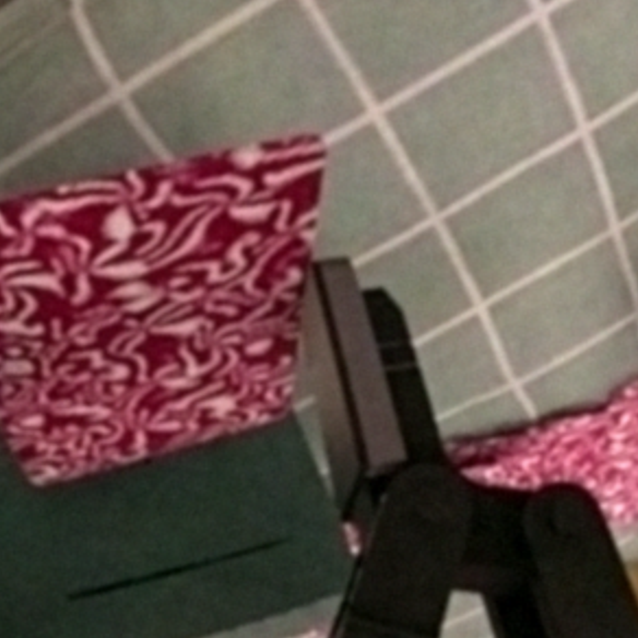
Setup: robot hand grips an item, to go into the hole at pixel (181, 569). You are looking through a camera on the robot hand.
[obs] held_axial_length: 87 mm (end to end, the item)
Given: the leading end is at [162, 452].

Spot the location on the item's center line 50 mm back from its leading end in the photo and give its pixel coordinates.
[139, 331]
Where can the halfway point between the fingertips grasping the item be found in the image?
[142, 311]
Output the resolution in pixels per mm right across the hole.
4.2
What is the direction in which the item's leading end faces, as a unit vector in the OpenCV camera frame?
[0.08, 0.64, 0.76]
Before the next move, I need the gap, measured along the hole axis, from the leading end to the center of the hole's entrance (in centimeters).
3.46 cm
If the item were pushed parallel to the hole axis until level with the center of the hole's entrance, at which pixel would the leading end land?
[170, 508]
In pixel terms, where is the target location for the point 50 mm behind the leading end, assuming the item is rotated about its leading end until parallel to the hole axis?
[144, 324]
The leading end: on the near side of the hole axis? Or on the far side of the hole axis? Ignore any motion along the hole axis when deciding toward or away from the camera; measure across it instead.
Far side
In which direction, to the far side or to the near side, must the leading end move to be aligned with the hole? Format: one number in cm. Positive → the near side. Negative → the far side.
1.63
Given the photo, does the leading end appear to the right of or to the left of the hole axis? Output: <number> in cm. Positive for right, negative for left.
-0.05
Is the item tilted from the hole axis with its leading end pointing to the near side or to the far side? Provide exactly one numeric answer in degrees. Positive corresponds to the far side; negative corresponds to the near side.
1
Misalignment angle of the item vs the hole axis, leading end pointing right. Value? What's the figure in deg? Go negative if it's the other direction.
1
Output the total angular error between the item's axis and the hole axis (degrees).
2 deg
